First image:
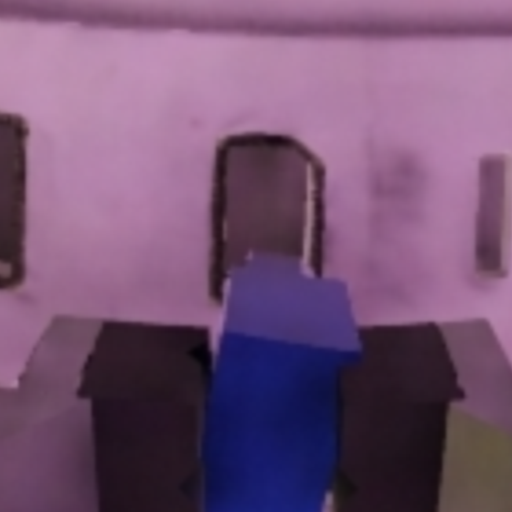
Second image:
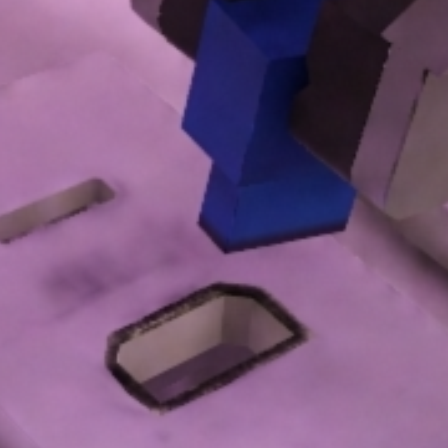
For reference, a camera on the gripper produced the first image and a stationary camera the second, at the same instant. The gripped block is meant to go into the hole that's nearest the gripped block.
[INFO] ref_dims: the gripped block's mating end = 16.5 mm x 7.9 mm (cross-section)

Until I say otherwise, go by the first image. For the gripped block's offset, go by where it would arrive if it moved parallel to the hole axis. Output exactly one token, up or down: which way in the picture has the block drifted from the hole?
down

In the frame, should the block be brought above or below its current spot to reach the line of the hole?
Above

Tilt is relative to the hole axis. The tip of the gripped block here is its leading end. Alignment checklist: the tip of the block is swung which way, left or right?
right

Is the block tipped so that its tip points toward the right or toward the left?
Its tip points toward the right.

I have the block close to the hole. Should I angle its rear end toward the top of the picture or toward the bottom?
Top

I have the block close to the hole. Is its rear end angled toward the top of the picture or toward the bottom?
Bottom

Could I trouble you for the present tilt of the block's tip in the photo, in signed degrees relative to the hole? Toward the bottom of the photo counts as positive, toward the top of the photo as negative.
-8.9°

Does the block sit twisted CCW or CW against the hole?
It sits twisted 7.3° CW.

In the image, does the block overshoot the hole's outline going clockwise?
Yes.

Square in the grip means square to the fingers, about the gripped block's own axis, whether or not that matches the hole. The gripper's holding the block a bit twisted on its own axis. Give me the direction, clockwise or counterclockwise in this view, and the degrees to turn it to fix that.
Counterclockwise, 9.0°

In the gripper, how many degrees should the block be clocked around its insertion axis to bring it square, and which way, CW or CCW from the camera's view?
9.0° CCW

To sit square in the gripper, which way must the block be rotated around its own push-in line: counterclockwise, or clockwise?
It must be rotated counterclockwise, by 9.0 degrees.
